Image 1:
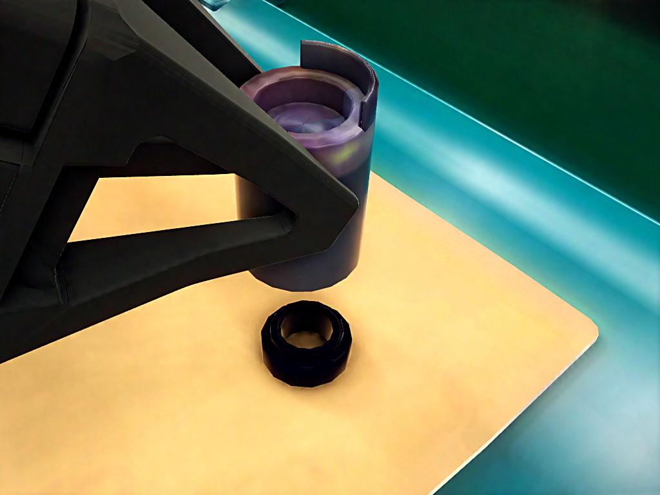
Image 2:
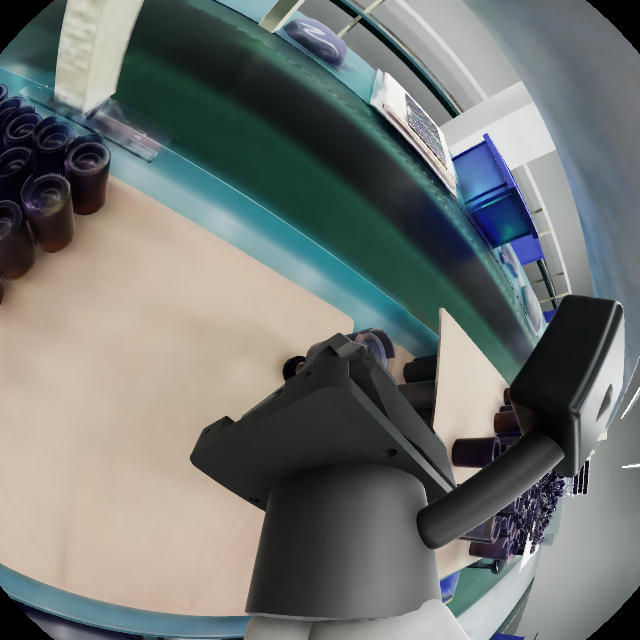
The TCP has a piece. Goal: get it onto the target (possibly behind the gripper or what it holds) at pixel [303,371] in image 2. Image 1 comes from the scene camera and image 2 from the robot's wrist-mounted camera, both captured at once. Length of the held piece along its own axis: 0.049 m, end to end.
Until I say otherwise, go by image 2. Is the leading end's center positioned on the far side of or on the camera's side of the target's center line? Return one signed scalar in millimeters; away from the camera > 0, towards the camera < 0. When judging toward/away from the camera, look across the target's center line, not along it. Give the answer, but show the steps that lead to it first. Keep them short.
Image 2: leading end at x=322, y=364, target at x=303, y=371
Image 1: leading end at x=300, y=248, target at x=306, y=326
Let g be the gap along the axis, d the offset away from image 2's camera, and s the offset downward in image 2
s ≈ -2.4 mm
In image 2 it looks 13.3 mm out along the axis: 0.59 g + 0.81 d + 0.01 s = 13.3
In image 1 it looks 19.5 mm out along the axis: 0.64 g - 0.25 d - 0.73 s = 19.5
Solving: g = 26.6 mm, d = -2.9 mm
=> -2.9
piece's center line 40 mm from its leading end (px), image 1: x=303, y=115
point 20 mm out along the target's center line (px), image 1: x=307, y=276
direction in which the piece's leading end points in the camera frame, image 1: [-0.04, 0.71, 0.71]
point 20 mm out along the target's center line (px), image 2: x=320, y=368
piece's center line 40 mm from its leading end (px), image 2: x=367, y=356
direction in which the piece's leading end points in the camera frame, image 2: [-0.64, 0.23, 0.74]
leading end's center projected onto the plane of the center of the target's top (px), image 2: x=300, y=368
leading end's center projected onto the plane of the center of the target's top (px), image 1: x=299, y=317
